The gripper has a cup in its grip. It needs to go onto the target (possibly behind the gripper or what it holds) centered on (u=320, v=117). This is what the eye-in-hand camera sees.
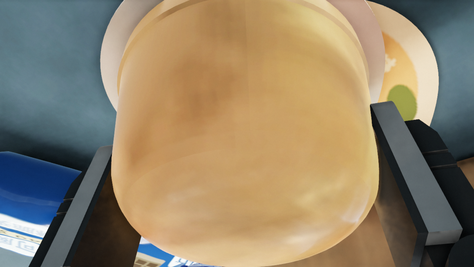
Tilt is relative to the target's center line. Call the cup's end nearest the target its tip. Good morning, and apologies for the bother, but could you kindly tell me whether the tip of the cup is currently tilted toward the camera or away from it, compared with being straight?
Toward
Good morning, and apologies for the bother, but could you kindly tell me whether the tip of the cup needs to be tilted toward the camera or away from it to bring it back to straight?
Away
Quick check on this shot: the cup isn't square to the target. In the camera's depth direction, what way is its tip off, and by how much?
Toward the camera, 10.5°
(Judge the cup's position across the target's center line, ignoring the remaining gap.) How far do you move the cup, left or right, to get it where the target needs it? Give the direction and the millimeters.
22.7 mm right
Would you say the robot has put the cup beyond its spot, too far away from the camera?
No
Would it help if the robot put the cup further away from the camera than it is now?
Yes
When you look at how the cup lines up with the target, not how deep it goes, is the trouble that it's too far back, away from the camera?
No
